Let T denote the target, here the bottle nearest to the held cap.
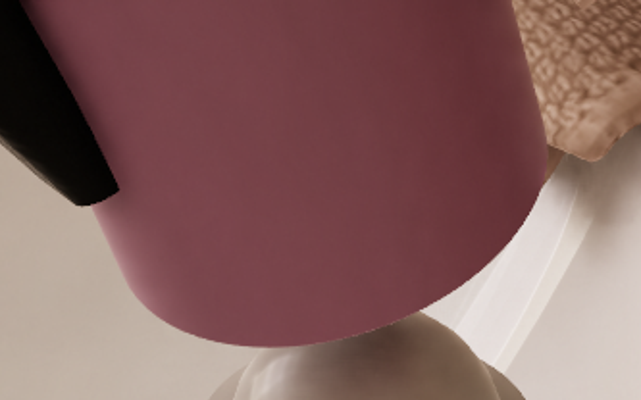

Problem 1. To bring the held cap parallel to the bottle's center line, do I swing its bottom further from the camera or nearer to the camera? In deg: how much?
Nearer, 8°
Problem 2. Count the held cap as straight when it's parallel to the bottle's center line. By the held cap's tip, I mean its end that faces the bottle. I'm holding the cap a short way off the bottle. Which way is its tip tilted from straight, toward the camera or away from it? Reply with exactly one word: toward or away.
away
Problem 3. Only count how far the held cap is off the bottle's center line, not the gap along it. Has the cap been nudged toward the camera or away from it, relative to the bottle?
Away from it
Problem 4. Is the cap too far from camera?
Yes
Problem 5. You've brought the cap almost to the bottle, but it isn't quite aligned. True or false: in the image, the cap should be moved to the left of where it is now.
False
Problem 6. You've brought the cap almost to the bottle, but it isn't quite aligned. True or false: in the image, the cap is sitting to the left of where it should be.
True
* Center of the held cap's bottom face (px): [330, 189]
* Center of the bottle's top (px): [365, 326]
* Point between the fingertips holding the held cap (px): [267, 23]
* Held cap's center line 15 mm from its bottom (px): [277, 43]
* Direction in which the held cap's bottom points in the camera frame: [0.22, 0.65, 0.72]
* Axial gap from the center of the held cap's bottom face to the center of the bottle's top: 12.5 mm
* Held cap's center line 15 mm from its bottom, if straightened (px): [325, 23]
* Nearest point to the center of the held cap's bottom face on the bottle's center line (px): [362, 201]
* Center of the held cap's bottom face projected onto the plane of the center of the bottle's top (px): [333, 314]
